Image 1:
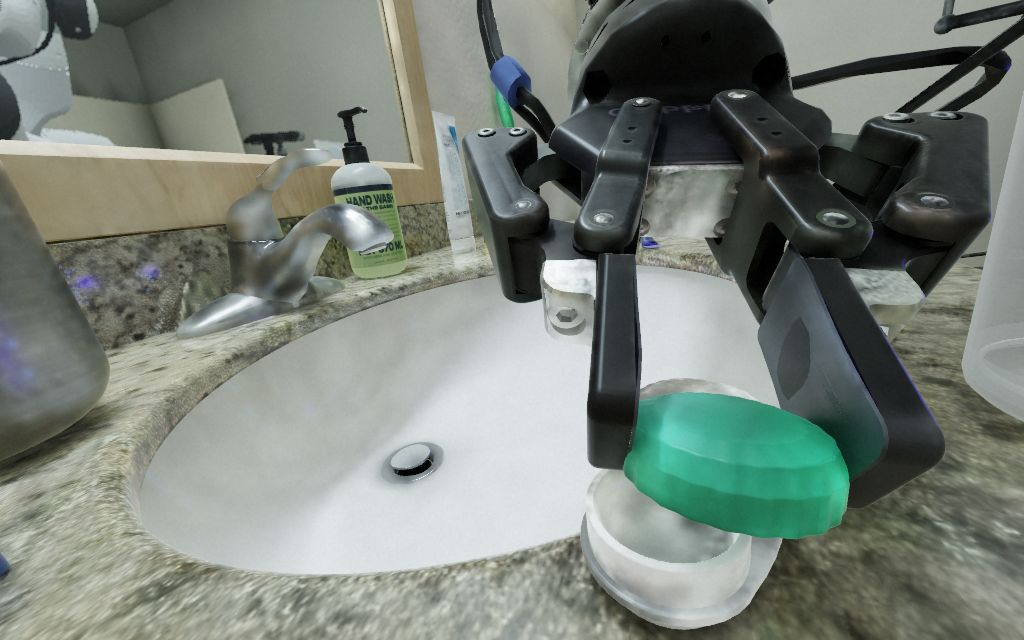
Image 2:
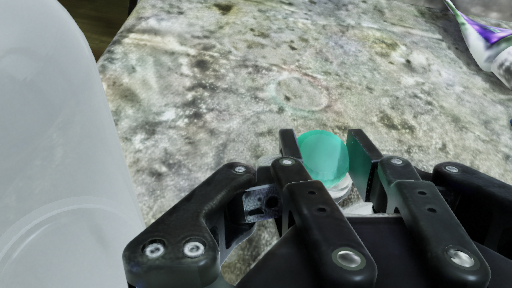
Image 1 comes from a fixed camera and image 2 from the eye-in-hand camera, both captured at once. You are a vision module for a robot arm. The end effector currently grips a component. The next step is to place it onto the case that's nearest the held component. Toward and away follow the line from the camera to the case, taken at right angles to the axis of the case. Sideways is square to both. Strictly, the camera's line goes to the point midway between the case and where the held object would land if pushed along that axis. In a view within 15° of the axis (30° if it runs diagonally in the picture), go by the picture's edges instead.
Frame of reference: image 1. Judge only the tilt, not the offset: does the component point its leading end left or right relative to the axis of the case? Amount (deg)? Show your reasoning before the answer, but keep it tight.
Leading end at x=719, y=473
10 mm back along its center line: x=723, y=415
If it were straight, that would be at x=720, y=420
The difference has a component of 3.7 px right
At about 7.14 px/mm, that's 3.7 / 7.14 = 0.5 mm
Its rear end leans asin(0.5 / 10) = 3° that way, so its leading end points left
Answer: 3° left

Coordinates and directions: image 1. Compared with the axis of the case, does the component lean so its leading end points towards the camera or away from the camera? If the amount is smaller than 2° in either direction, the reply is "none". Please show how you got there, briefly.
If it were straight, the component would be seen about 52° from end-on
It's seen about 64° from end-on
Its rear end leans 64 - 52 = 12° away from the camera, so its leading end points towards the camera
Answer: Towards

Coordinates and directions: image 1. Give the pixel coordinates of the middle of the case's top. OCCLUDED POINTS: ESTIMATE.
x=662, y=502

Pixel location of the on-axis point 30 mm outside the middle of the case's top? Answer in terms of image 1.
x=660, y=344

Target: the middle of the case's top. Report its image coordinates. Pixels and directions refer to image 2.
x=329, y=170

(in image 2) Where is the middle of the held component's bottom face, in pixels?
x=317, y=161

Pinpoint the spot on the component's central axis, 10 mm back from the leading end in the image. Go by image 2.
x=321, y=152

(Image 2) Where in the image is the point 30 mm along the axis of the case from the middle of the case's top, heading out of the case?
x=348, y=135

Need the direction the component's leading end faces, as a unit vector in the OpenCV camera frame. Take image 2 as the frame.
[-0.04, 0.48, 0.88]

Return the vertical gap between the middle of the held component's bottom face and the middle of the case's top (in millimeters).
6.9

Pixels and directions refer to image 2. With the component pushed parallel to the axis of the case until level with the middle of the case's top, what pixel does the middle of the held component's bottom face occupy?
x=314, y=168

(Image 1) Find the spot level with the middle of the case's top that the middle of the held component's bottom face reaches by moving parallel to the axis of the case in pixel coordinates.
x=717, y=507
